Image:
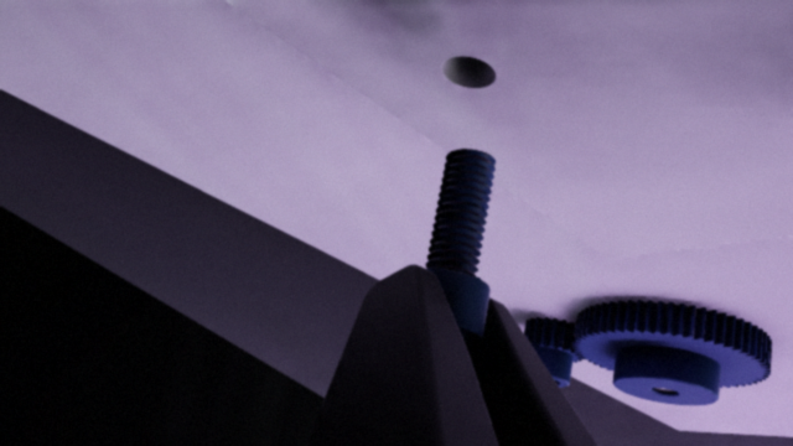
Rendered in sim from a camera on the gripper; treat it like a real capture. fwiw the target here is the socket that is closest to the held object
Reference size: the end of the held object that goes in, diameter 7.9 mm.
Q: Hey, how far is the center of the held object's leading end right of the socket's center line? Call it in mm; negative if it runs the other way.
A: 3.4
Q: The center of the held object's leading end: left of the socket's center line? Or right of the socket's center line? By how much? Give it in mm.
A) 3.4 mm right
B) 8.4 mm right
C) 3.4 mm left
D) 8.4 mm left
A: A
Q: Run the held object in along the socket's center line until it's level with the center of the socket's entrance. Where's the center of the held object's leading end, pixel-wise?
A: (488, 76)
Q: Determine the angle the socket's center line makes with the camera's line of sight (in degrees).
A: 57
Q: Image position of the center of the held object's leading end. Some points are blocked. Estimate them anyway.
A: (471, 159)
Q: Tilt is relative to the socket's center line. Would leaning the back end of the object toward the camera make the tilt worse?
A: No
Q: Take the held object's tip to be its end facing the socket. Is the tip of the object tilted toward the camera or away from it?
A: toward
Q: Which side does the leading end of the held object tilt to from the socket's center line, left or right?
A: Left
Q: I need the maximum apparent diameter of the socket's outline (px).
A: 53
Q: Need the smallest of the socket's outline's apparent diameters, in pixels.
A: 29
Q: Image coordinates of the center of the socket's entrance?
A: (468, 73)
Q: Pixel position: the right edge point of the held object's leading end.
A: (496, 163)
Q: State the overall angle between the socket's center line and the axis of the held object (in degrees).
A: 4
